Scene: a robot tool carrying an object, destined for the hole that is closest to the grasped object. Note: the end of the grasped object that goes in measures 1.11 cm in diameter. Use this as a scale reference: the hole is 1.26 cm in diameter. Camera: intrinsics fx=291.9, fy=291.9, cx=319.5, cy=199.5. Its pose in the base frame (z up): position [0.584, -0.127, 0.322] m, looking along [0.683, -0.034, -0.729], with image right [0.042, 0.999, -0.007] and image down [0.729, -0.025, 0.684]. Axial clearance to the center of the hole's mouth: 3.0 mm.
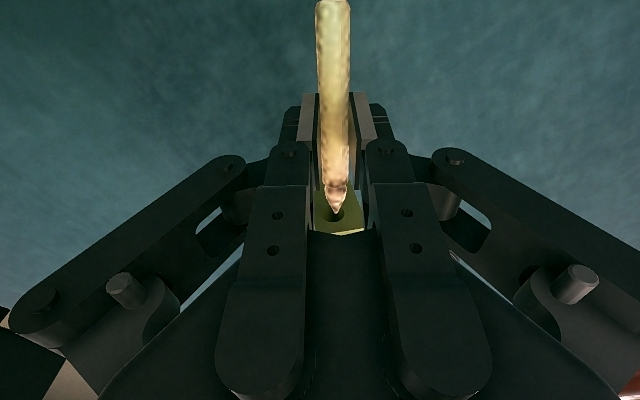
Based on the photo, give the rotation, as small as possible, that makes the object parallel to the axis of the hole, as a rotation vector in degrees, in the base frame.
[0, 10, 0]
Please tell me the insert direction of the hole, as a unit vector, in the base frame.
[1.00, 0.00, 0.00]
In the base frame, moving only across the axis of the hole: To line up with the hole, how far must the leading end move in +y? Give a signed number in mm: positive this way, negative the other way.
-1.6
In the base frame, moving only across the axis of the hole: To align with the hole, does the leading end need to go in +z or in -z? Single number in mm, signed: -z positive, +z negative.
+2.3
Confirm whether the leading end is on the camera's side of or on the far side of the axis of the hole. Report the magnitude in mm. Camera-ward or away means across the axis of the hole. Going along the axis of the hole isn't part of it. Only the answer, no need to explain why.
camera's side, 2.3 mm
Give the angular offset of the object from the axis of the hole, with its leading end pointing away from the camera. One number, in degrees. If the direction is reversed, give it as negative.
-10
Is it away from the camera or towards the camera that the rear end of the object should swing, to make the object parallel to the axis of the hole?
towards
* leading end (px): (335, 212)
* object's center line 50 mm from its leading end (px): (334, 117)
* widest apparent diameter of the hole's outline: 24 px
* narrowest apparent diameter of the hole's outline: 17 px
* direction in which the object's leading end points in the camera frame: [0.04, 0.83, 0.55]
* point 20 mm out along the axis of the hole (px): (332, 185)
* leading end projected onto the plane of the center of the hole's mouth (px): (335, 216)
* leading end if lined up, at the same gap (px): (332, 209)
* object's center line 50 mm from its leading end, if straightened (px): (335, 126)
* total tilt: 10 degrees
